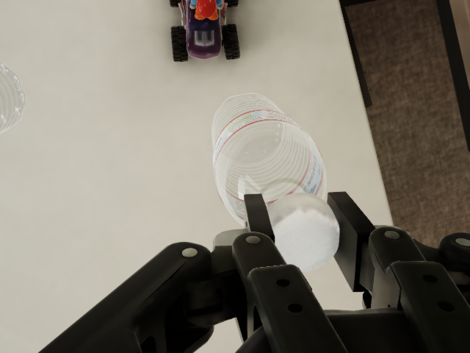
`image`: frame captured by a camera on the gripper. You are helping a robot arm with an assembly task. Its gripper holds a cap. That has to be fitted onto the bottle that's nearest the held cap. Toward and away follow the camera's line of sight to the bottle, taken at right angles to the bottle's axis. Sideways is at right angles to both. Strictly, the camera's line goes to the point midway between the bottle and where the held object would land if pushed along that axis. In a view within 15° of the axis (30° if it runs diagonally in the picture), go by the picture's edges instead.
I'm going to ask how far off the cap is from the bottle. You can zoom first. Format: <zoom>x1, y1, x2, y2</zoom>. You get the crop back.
<zoom>190, 110, 390, 310</zoom>
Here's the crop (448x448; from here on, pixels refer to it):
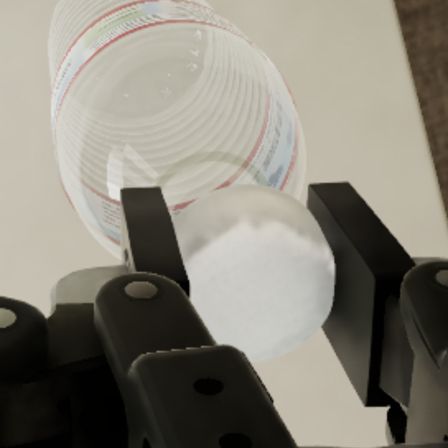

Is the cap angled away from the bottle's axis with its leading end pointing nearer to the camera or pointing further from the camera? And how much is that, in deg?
3.3° nearer

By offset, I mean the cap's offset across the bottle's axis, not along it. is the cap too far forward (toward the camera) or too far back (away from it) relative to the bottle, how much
too far forward, 10 mm

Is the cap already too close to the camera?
Yes
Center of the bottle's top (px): (219,232)
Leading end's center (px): (240,259)
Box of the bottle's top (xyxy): [165, 181, 273, 282]
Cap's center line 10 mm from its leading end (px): (252,289)
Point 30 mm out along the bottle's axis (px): (252,302)
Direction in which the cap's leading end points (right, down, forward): [-0.06, -0.39, 0.92]
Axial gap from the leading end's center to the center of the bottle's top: 32 mm
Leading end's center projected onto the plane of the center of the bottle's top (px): (206,191)
